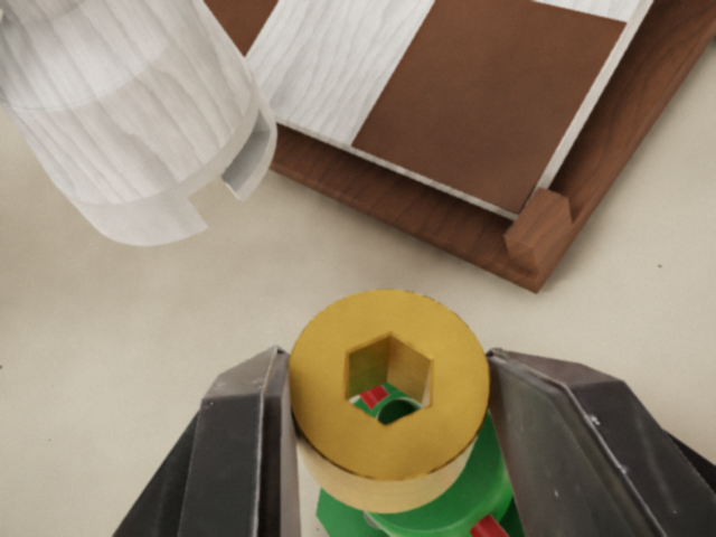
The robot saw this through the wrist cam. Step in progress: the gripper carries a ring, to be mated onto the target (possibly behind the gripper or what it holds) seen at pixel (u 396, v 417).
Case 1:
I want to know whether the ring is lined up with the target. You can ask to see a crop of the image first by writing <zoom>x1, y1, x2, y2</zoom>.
<zoom>240, 277, 500, 537</zoom>
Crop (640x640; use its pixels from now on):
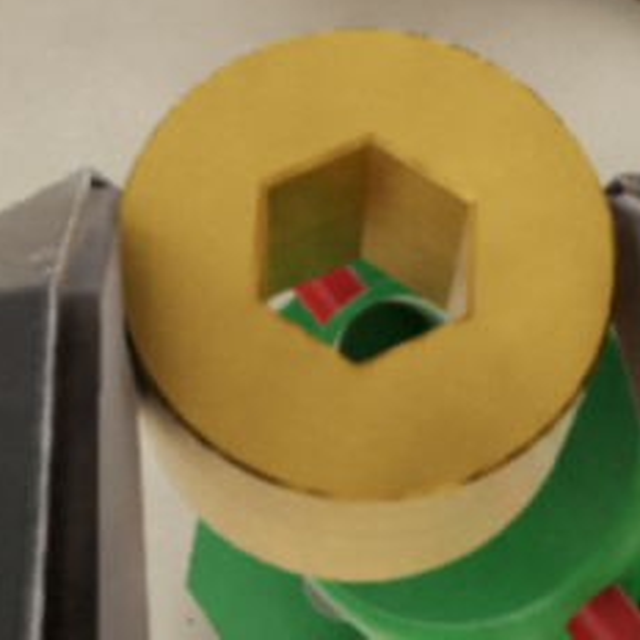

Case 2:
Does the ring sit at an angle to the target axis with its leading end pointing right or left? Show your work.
Leading end at (354, 357)
10 mm back along its center line: (359, 296)
If it were straight, that would be at (302, 292)
The difference has a component of 55.4 px right
At about 17.65 px/mm, that's 55.4 / 17.65 = 3.1 mm
Its rear end leans asin(3.1 / 10) = 18° that way, so its leading end points left
So: left

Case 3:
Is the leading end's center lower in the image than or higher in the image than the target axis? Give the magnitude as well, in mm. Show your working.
Leading end at (354, 357), target at (384, 345)
Gap along the axis ≈ 5.4 mm
Pushed straight on, it lands at (379, 389)
Its miss has a component of 42.8 px down in the image
Scale that way ≈ 15.43 px/mm
Offset = 42.8 / 15.43 = 2.8 mm
So: lower, 2.8 mm

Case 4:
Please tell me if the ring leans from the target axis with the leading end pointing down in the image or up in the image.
up
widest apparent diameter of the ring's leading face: 442 px
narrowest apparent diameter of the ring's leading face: 423 px
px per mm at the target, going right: 15.6
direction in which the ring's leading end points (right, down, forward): [0.00, 0.51, 0.86]
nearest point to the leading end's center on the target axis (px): (359, 312)
